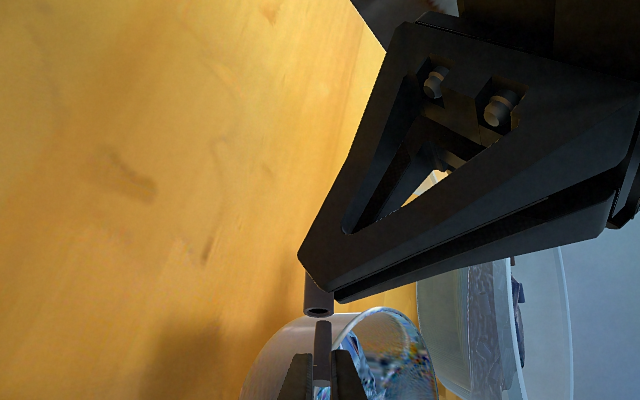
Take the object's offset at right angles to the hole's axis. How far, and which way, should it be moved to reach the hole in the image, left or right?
1.6 mm left
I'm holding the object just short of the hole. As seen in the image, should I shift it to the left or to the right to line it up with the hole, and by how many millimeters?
To the left, 1.6 mm
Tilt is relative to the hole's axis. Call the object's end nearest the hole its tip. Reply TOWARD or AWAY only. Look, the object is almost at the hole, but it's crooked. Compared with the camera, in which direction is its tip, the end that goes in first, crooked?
AWAY
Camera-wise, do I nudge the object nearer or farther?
nearer
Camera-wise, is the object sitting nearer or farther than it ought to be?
farther
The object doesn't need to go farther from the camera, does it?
No, it doesn't.
